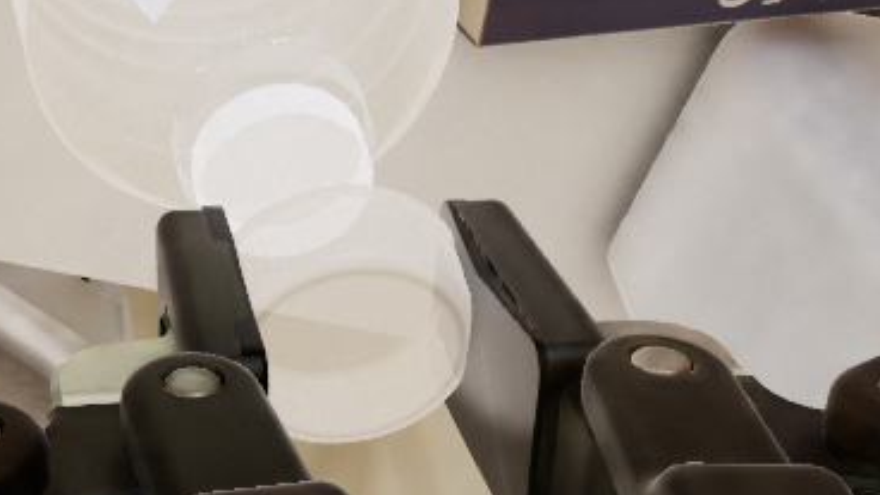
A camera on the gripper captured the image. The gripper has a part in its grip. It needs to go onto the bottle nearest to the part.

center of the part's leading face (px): (333, 287)

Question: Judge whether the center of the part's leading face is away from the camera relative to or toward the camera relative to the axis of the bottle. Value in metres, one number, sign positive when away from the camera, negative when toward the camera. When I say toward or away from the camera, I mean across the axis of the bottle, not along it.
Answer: -0.004

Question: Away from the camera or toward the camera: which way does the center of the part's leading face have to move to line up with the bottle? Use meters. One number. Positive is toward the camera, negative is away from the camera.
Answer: -0.004

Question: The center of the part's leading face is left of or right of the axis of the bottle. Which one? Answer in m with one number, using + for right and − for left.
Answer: +0.002

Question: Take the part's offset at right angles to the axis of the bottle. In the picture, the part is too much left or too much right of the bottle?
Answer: Too much right
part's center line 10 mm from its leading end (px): (349, 348)

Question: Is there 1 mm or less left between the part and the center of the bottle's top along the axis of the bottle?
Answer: no
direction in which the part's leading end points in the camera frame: [-0.06, -0.65, 0.75]
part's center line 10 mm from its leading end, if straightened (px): (350, 348)
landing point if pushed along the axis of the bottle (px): (296, 160)
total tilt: 1°
